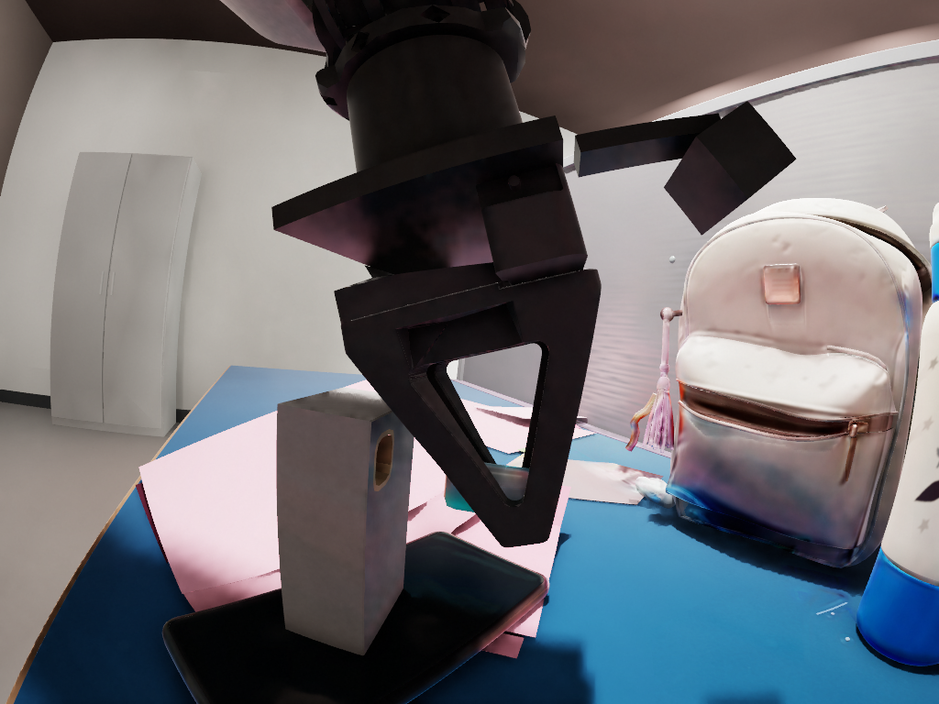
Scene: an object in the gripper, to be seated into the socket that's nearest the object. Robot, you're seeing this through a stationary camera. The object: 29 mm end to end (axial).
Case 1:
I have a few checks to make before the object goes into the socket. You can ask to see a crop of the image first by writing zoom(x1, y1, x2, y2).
zoom(340, 380, 560, 600)
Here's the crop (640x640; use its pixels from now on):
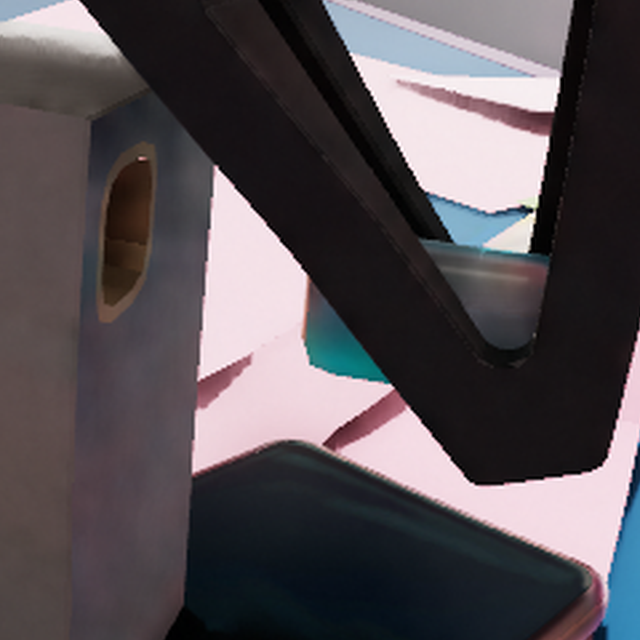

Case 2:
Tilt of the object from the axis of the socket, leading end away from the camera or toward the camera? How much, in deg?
away, 3°

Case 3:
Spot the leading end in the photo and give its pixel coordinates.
[310, 295]

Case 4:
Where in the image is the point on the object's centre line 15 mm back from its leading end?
[445, 317]

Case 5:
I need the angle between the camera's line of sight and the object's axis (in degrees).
78°

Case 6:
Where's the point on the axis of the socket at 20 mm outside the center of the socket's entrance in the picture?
[300, 261]

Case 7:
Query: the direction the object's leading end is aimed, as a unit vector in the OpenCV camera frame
[-0.97, -0.10, 0.20]

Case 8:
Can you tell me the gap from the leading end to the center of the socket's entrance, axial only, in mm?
22 mm

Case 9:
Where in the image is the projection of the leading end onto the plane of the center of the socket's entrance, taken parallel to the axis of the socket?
[124, 262]
